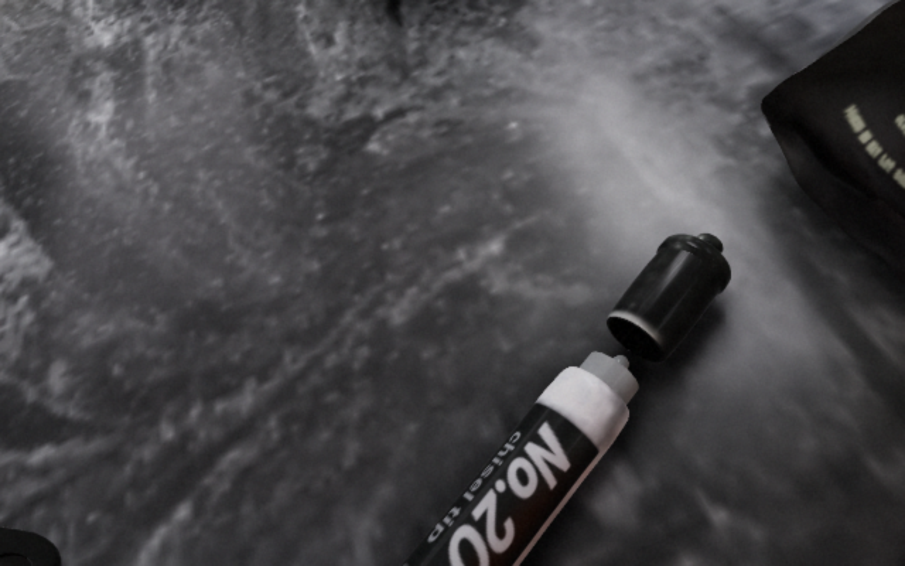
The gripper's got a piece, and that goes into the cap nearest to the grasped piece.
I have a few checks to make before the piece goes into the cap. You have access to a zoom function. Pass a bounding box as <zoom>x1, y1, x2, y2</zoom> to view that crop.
<zoom>500, 290, 730, 520</zoom>
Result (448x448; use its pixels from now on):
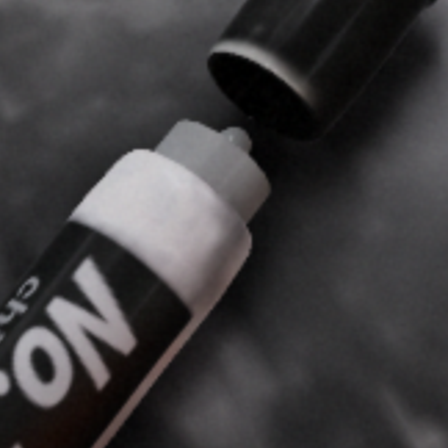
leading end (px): x=243, y=131
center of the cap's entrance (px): x=262, y=97
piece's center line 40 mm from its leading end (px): x=18, y=414
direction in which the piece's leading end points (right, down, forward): [0.66, -0.69, 0.30]
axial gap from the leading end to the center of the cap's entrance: 4.0 mm
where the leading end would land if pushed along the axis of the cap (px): x=263, y=105
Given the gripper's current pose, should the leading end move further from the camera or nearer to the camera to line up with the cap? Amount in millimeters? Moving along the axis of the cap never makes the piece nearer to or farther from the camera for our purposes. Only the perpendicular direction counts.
nearer, 1.7 mm
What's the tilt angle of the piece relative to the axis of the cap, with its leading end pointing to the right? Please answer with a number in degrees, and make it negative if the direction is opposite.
0
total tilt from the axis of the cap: 1°
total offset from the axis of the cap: 1.8 mm
